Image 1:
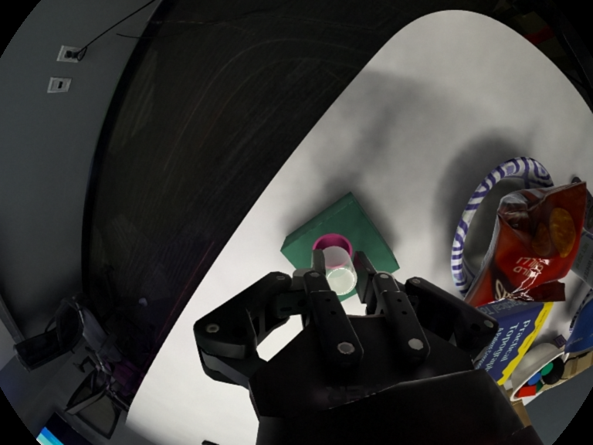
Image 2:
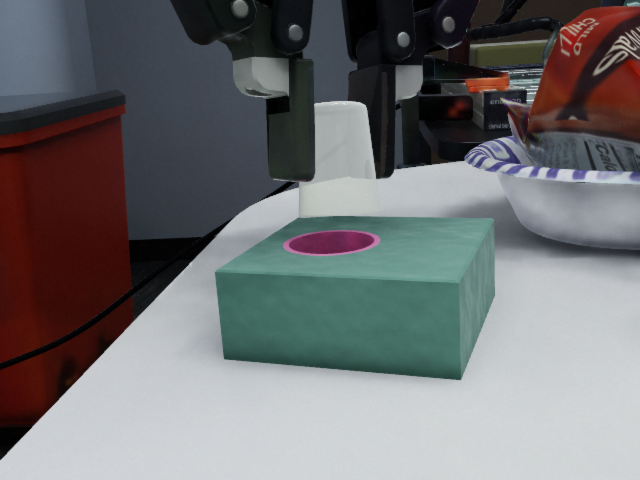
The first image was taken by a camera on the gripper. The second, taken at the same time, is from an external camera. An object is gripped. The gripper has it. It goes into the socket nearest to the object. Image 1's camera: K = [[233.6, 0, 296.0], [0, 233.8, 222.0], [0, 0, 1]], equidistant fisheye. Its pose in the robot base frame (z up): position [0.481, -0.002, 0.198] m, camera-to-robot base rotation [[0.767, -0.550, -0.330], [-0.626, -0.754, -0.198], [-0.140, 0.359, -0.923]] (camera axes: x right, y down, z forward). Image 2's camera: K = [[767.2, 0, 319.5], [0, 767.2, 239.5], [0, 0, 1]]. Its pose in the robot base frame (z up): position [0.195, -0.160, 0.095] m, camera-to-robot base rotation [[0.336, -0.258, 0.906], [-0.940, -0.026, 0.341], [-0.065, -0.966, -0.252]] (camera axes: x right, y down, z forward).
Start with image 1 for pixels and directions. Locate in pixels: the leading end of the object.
[333, 262]
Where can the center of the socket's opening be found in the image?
[332, 251]
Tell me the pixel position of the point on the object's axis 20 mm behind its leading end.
[337, 271]
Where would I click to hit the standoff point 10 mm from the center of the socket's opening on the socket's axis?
[332, 258]
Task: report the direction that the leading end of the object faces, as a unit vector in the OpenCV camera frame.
[0.02, -0.18, 0.98]
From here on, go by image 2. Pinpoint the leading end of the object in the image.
[339, 215]
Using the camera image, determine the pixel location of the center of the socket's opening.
[331, 242]
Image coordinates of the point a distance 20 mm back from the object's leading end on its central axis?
[336, 154]
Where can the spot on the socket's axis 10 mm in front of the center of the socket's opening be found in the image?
[329, 213]
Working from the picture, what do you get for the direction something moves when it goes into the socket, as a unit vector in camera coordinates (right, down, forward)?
[0.06, 0.97, 0.25]
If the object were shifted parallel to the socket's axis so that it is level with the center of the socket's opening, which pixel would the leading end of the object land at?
[341, 243]
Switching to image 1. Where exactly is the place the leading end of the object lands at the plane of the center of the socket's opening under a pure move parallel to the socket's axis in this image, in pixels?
[333, 256]
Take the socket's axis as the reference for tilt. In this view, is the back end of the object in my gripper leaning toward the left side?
No
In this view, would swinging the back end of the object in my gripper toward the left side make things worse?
No
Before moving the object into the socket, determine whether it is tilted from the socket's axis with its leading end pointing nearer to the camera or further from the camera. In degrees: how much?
10.8° further
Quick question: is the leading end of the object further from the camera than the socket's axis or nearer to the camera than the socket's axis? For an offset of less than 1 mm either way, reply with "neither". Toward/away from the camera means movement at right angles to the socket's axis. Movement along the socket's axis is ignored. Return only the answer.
Further
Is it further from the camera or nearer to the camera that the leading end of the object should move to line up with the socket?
Nearer
